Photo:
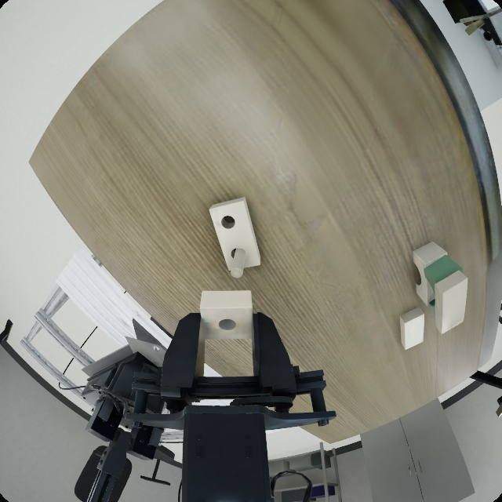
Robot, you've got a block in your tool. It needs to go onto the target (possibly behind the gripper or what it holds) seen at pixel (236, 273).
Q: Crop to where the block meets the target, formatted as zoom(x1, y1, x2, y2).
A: zoom(170, 240, 280, 350)
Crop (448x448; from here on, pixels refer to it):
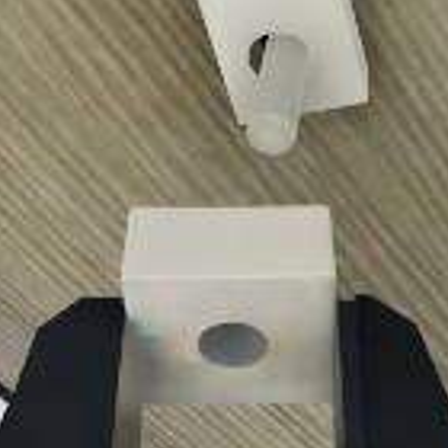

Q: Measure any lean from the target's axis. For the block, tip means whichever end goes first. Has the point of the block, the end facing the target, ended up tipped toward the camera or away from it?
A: Toward the camera

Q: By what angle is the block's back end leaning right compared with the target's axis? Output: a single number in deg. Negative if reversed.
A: 7

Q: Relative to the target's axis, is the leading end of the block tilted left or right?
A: left

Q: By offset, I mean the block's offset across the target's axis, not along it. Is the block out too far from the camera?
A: Yes

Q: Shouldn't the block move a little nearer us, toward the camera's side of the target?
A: Yes
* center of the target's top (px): [271, 135]
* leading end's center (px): [233, 273]
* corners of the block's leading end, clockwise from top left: [127, 205], [331, 202], [328, 332], [147, 335]
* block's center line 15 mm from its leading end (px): [232, 346]
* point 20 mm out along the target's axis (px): [259, 197]
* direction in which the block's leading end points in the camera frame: [-0.06, -0.53, 0.85]
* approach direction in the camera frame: [0.05, -0.43, 0.90]
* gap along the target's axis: 33.3 mm
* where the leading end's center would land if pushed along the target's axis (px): [256, 160]
